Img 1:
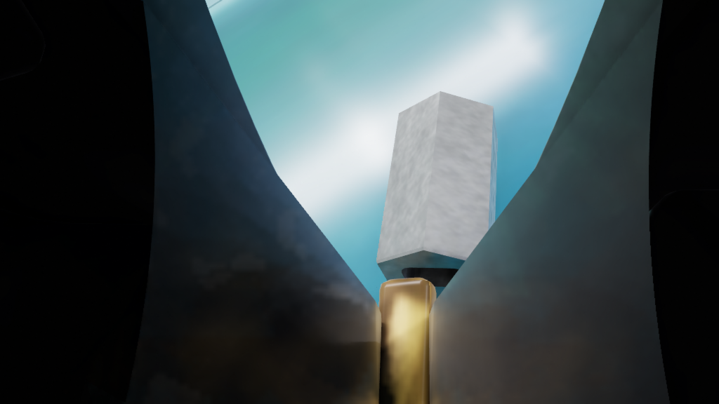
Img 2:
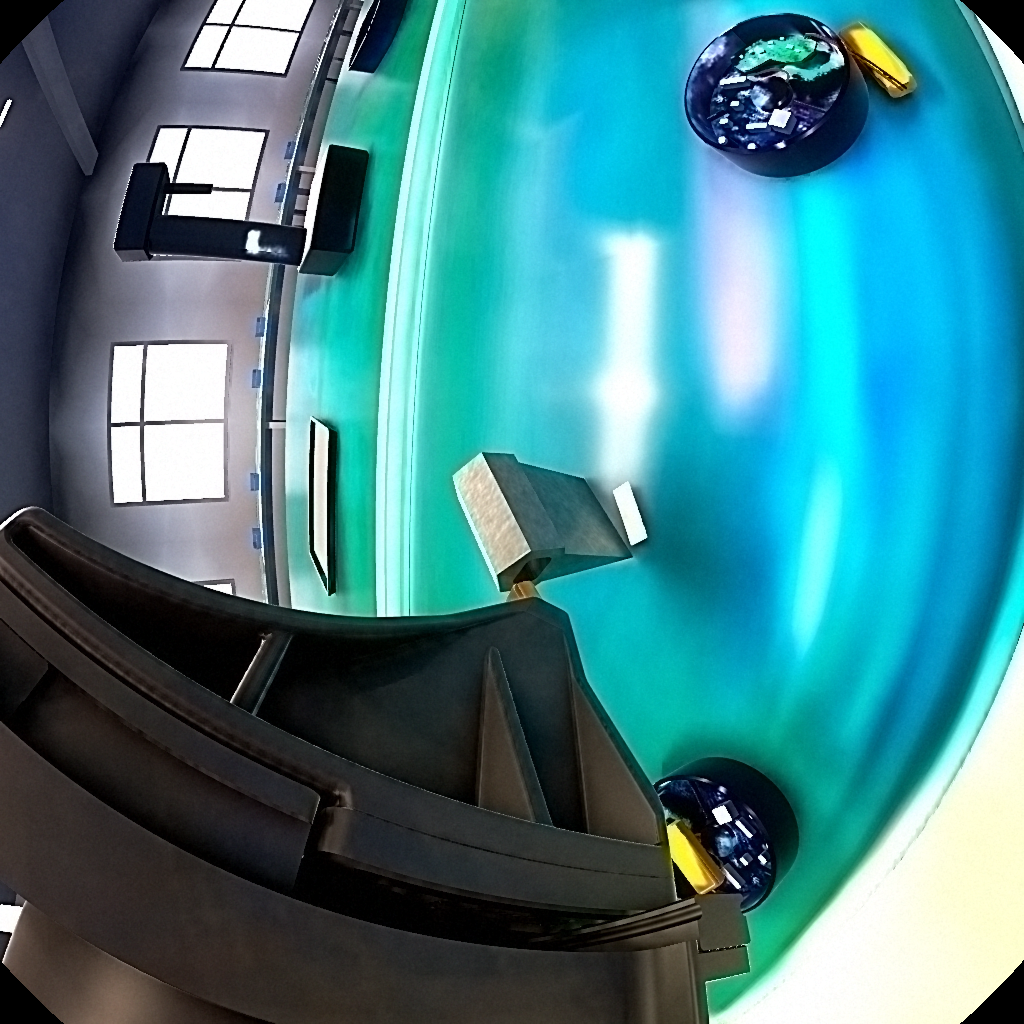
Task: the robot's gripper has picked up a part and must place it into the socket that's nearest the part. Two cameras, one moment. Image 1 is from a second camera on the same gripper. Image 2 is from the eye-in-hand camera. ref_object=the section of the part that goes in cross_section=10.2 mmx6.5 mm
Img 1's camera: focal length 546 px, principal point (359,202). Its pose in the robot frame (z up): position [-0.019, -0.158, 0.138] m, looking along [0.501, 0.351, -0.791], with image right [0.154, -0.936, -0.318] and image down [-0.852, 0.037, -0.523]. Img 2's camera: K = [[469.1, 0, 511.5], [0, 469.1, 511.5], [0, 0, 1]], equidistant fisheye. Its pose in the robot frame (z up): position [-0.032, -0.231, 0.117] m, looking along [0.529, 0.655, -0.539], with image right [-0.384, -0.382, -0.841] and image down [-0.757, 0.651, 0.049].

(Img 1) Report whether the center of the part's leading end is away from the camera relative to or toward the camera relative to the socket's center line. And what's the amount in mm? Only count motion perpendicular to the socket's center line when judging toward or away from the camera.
toward, 3.9 mm
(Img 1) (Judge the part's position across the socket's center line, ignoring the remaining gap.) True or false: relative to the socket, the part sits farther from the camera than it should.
False
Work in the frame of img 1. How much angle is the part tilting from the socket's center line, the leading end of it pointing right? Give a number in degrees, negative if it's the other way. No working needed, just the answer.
-5
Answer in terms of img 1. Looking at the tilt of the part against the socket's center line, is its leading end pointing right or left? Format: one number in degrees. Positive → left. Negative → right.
5
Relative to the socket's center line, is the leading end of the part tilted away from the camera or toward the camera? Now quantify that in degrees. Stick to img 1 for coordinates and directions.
toward, 3 degrees
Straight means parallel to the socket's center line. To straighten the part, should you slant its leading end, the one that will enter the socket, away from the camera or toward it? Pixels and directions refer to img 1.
away
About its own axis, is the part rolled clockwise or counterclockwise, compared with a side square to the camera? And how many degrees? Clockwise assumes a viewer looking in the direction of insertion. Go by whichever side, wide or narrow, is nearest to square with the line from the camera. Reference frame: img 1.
counterclockwise, 18 degrees
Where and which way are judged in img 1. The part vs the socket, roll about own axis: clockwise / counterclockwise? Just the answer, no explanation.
counterclockwise
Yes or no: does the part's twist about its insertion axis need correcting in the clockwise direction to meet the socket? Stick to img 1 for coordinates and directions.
Yes
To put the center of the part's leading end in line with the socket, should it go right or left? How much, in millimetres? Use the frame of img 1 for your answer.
right, 5.0 mm
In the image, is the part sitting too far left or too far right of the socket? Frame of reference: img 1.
Left
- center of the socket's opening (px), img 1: (435,277)
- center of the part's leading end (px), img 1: (408,282)
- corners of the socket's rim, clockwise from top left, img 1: (398,267), (464,268), (470,287), (408,285)
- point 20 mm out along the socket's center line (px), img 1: (425,379)
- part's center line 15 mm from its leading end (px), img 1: (405,362)
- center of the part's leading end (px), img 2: (516,589)
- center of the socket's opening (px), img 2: (531,570)
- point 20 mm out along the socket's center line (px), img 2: (561,629)
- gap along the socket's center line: 3.3 mm
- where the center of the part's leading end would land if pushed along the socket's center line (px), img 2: (512,580)
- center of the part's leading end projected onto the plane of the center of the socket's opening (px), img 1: (410,266)
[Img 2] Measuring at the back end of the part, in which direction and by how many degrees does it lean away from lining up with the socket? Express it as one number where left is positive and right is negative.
-6°
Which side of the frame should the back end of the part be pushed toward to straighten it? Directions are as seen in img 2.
Left
